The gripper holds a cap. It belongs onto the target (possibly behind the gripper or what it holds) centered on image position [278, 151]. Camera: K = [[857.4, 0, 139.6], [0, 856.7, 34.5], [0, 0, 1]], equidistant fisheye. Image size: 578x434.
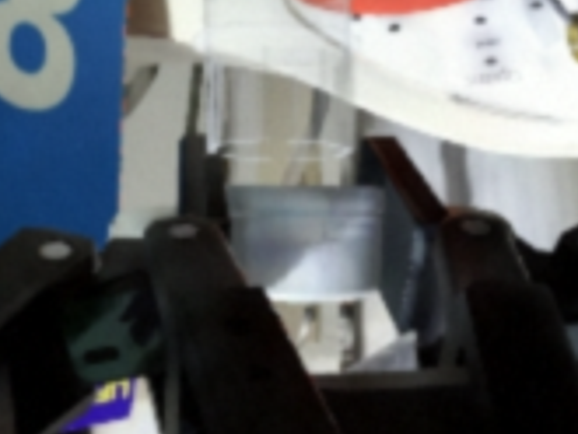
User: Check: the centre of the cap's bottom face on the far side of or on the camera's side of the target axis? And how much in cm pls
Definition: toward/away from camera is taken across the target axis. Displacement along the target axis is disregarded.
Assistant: Can't tell exactly from this view: somewhere between 0.70 cm to the camera's side and 1.10 cm to the far side. A closer look or another angle would help.
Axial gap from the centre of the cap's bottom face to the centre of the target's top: 0.56 cm
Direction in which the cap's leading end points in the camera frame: [0.04, -0.98, 0.20]
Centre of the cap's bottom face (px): x=299, y=187
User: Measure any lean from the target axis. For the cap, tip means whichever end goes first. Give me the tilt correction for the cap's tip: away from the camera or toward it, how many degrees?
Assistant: Away from the camera, 4°
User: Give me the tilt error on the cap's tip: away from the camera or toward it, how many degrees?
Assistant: Toward the camera, 4°
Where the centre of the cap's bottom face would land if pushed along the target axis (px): x=299, y=157
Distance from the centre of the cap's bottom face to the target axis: 0.84 cm
